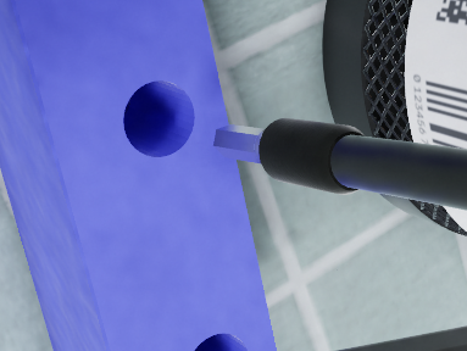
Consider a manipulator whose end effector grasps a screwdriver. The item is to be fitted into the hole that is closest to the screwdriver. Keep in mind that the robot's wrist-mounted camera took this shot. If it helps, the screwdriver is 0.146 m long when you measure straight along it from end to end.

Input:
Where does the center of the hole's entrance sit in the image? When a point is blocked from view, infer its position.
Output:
(159, 119)

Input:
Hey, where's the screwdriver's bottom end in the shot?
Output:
(224, 140)

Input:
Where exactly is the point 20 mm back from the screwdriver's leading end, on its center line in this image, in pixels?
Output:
(301, 151)

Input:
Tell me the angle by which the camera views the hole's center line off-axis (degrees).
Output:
28

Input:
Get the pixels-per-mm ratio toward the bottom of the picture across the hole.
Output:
7.3

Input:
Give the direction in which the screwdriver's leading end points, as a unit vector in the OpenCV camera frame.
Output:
[-0.64, -0.05, 0.77]

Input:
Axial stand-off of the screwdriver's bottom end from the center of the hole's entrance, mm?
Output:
9.4 mm

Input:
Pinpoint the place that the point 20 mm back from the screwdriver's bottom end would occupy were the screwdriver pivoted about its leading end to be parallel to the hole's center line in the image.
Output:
(305, 171)

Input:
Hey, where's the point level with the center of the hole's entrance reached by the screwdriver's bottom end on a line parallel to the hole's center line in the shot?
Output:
(192, 127)

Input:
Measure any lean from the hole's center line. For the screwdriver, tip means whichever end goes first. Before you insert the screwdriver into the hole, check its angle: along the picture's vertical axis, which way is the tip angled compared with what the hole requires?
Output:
Down

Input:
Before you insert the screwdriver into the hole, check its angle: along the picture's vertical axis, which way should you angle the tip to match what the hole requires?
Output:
Up

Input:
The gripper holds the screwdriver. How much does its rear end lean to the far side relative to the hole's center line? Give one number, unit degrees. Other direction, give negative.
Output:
-5

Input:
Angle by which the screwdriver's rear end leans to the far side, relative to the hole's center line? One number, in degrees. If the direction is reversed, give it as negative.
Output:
-5

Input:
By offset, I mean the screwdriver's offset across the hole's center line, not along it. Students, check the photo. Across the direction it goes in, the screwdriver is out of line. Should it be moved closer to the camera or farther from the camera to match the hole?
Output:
Closer

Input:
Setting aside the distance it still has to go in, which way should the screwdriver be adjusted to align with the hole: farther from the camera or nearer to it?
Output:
Nearer
